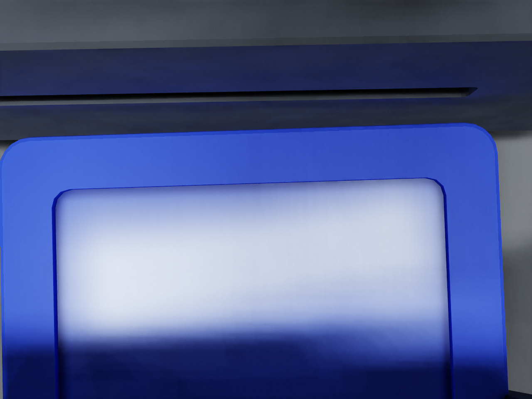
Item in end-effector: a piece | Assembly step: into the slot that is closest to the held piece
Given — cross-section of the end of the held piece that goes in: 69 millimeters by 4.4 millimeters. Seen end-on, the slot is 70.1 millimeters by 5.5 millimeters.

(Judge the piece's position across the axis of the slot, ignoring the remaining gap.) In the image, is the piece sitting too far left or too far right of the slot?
Right
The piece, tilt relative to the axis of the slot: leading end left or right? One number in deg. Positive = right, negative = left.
-1
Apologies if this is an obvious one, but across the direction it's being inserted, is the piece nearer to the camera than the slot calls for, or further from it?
further
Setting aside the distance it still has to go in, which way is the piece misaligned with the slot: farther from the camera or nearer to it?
Farther
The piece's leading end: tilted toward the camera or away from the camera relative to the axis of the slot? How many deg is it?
Toward, 2°
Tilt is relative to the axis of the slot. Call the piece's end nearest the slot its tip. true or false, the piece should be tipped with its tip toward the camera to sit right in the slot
false
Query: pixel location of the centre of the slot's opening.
[204, 97]
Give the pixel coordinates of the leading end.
[246, 131]
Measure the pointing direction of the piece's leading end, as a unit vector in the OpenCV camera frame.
[-0.03, -1.00, 0.04]
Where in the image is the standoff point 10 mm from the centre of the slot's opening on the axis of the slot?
[205, 173]
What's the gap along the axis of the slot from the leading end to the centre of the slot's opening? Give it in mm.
3 mm
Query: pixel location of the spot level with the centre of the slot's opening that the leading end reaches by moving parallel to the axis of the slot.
[246, 107]
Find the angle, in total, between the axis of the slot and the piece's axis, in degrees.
2°
